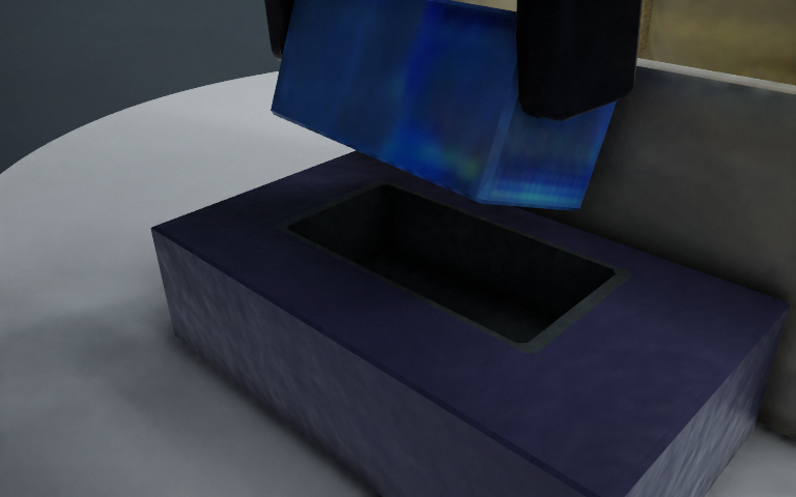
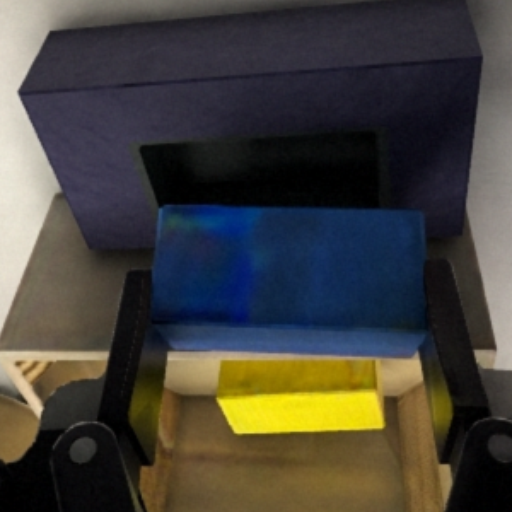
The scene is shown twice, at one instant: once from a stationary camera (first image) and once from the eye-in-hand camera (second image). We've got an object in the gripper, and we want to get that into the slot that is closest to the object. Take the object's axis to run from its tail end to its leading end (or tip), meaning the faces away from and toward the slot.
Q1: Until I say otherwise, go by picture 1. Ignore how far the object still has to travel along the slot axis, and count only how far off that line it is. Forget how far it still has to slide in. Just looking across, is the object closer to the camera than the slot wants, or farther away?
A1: farther away
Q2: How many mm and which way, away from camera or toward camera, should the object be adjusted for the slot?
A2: 6 mm toward the camera.
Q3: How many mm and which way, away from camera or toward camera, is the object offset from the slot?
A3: 6 mm away from the camera.
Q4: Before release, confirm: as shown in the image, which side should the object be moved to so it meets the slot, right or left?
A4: Right
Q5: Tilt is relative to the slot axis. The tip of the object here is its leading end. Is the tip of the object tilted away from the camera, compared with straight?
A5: No
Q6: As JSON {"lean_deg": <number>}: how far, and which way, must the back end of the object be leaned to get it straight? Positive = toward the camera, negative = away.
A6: {"lean_deg": 14.8}
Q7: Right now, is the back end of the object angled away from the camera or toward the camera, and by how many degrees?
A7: Away from the camera, 14.8 degrees
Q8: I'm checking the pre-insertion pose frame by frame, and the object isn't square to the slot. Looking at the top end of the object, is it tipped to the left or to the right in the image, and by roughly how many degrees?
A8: To the right, about 16.0°
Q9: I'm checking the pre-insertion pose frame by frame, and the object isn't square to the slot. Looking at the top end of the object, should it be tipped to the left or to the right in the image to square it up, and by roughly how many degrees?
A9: To the left, about 16.0°
